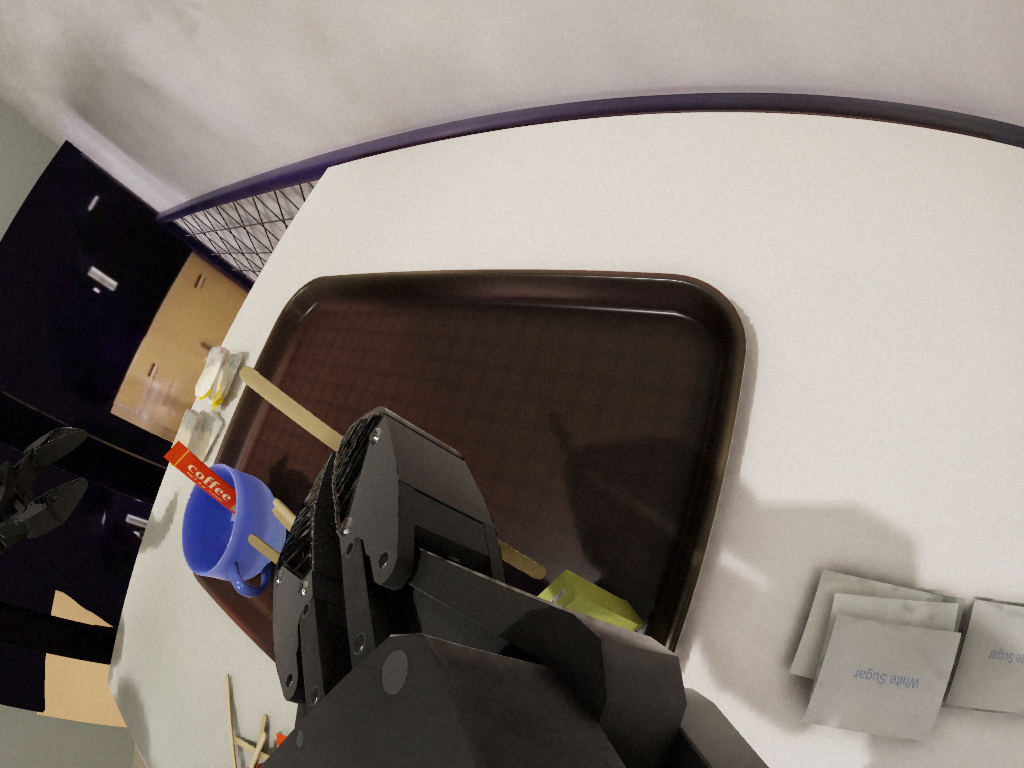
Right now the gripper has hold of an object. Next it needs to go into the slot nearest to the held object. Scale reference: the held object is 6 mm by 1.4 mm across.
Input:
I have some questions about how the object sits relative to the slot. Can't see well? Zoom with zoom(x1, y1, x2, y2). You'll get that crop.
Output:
zoom(490, 510, 610, 630)
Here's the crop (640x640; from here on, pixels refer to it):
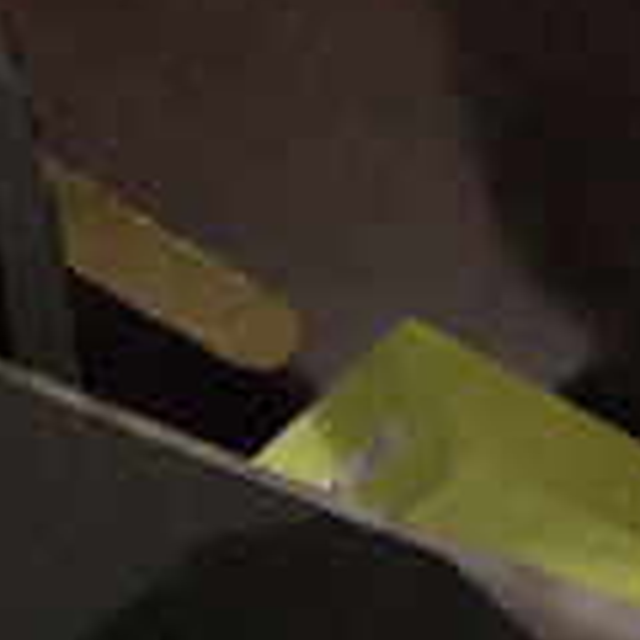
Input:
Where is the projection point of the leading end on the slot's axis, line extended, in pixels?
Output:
(251, 407)
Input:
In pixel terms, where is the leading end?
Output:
(289, 349)
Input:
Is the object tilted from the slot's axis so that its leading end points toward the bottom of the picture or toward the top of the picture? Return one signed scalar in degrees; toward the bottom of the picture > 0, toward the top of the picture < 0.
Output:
1.7
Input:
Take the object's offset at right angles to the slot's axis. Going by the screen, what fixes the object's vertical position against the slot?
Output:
Bring it lower
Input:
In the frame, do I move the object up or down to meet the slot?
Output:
down
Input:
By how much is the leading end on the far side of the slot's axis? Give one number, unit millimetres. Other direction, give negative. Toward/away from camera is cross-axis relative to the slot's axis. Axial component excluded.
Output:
-0.6
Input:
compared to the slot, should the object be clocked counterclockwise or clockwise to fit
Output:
clockwise
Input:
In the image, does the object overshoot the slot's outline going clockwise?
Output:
No.
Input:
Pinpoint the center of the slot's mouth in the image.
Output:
(361, 462)
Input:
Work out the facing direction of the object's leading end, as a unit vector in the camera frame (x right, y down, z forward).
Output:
[0.78, 0.59, 0.21]
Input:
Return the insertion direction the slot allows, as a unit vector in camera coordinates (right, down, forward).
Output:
[0.72, 0.58, 0.39]
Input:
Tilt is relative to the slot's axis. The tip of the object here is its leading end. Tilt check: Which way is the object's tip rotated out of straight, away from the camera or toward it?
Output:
The tip is rotated 10.4° toward the camera.
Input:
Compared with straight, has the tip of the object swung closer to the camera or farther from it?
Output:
closer
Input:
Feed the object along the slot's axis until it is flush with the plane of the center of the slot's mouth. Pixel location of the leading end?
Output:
(398, 406)
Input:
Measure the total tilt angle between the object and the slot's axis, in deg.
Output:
10.5 degrees
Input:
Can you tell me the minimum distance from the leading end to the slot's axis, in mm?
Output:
5.3 mm
